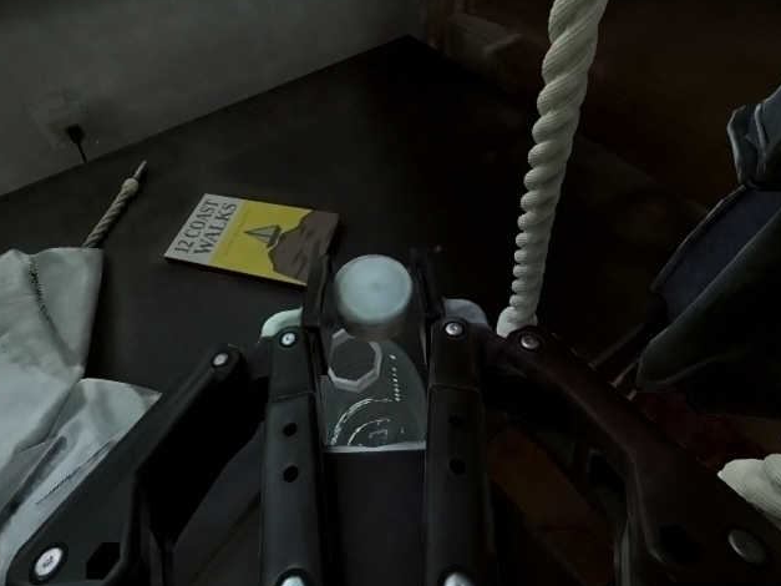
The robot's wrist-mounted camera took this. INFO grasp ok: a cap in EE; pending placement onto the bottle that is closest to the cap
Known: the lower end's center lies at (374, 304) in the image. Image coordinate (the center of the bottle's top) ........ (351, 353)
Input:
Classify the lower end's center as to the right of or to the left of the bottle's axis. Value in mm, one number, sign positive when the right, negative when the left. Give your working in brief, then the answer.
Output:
Lower end at (374, 304), bottle at (351, 353)
Gap along the axis ≈ 28.2 mm
Pushed straight on, it lands at (379, 337)
Its miss has a component of 30.7 px to the right
Scale that way ≈ 2.41 px/mm
Offset = 30.7 / 2.41 = 12.7 mm
Final answer: 12.7
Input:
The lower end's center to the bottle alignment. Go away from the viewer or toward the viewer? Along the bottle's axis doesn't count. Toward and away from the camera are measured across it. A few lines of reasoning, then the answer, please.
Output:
Lower end at (374, 304), bottle at (351, 353)
Gap along the axis ≈ 28.2 mm
Pushed straight on, it lands at (379, 337)
Its miss has a component of 9.6 px away from the viewer
Scale that way ≈ 2.41 px/mm
Offset = 9.6 / 2.41 = 4.0 mm
Final answer: toward
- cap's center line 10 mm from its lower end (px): (371, 289)
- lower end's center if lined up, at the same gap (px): (342, 322)
